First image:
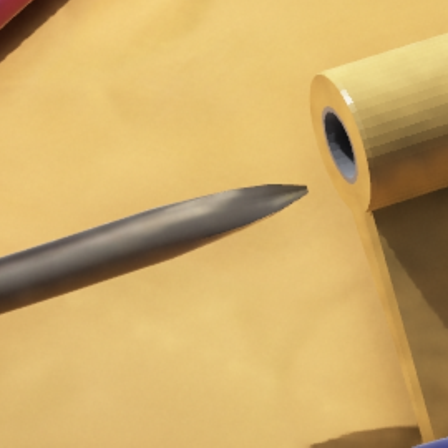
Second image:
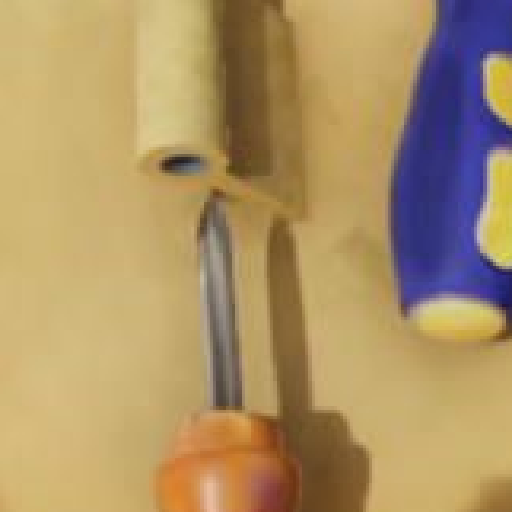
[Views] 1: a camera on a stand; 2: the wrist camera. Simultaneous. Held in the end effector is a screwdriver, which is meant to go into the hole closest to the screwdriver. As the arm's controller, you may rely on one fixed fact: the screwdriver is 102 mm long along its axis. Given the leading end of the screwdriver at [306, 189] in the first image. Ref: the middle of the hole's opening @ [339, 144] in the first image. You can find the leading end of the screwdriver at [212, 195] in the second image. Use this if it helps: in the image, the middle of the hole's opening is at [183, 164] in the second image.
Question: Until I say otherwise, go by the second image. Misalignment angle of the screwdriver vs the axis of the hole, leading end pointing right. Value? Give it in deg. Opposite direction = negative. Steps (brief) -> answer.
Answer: Leading end at [212, 195]
50 mm back along its center line: [224, 488]
If it were straight, that would be at [227, 488]
The difference has a component of 2.6 px left
At about 6.42 px/mm, that's 2.6 / 6.42 = 0.4 mm
Its back end leans asin(0.4 / 50) = 0° that way
Final answer: 0
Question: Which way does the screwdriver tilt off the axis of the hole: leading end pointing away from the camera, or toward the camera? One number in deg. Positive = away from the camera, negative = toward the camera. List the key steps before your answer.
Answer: If it were straight, the screwdriver would be seen about 65° from end-on
It's seen about 64° from end-on
Its back end leans 65 - 64 = 1° toward the camera, so its leading end points away from the camera
Final answer: 1
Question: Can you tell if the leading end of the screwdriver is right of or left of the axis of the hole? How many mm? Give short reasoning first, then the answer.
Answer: Leading end at [212, 195], hole at [183, 164]
Gap along the axis ≈ 5.9 mm
Pushed straight in, it lands at [210, 164]
Its miss has a component of 27.4 px right
Scale that way ≈ 5.84 px/mm
Offset = 27.4 / 5.84 = 4.7 mm
Final answer: 4.7 mm right
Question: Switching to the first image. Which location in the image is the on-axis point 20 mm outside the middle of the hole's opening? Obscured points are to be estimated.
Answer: [164, 199]
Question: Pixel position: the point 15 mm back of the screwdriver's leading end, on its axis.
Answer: [173, 230]
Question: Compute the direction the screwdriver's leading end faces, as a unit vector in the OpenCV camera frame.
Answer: [0.94, -0.26, 0.23]
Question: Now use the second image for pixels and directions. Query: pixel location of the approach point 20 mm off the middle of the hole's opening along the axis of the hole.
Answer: [187, 274]
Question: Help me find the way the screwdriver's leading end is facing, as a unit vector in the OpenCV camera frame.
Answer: [-0.06, -0.94, 0.35]
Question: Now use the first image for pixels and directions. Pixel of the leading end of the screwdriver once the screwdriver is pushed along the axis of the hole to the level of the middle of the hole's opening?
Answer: [358, 173]
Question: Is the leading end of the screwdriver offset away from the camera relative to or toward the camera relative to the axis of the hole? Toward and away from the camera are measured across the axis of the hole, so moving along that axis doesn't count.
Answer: toward
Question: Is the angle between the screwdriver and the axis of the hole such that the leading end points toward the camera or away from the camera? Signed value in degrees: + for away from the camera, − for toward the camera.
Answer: 0
